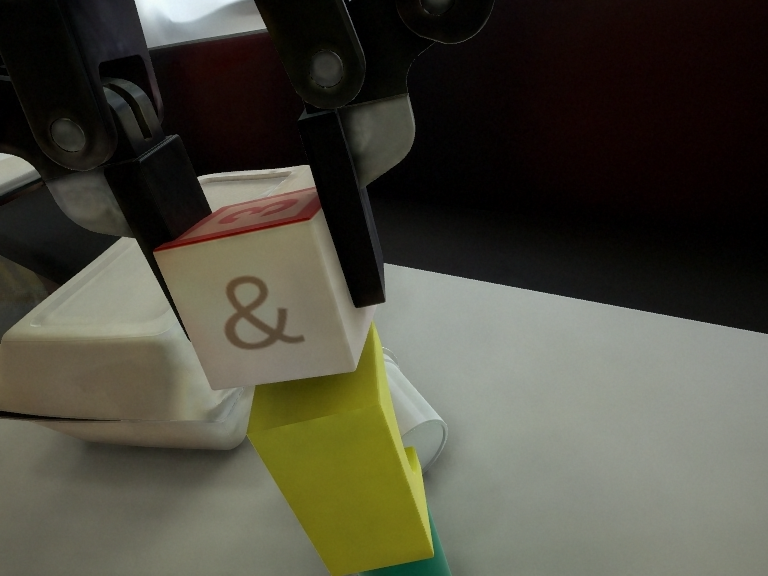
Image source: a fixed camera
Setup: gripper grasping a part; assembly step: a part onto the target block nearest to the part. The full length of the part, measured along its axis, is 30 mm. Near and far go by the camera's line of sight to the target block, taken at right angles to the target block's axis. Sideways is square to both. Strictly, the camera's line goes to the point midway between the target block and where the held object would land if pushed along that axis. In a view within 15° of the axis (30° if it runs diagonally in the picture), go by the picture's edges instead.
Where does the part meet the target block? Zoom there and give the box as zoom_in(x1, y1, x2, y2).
zoom_in(110, 170, 470, 530)
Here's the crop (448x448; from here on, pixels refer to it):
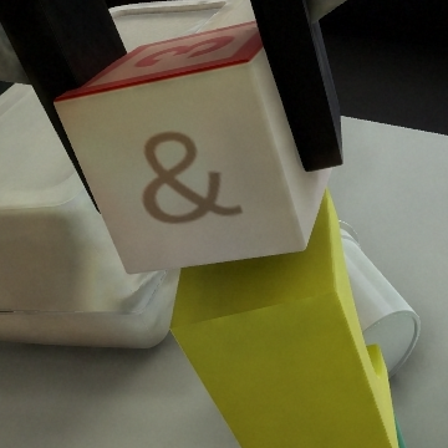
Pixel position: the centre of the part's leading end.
(240, 216)
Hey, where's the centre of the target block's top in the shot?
(254, 249)
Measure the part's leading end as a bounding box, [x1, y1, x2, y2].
[125, 165, 334, 277]
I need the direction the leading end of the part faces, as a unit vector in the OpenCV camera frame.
[0.23, 0.90, 0.37]
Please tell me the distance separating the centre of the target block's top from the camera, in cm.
11.8 cm
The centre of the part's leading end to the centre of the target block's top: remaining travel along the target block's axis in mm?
8.0 mm
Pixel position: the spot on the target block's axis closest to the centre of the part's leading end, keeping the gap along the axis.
(240, 217)
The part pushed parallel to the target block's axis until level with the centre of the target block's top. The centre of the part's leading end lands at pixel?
(254, 248)
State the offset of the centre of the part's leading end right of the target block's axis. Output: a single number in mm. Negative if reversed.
0.0
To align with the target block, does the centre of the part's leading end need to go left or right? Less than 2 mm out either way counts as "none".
none
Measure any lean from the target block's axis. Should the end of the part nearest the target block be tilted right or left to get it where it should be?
right
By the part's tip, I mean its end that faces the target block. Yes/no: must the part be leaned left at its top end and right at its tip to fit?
yes
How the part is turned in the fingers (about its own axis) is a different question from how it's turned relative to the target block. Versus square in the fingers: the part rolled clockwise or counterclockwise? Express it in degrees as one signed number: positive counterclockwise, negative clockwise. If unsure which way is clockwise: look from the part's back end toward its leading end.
-7
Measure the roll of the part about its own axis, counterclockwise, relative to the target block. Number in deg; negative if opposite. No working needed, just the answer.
-9
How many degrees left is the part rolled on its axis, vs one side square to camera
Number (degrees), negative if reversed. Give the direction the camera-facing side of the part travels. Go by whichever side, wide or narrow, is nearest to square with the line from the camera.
+24
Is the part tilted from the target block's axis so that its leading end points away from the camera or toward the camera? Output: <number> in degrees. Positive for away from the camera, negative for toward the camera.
-12
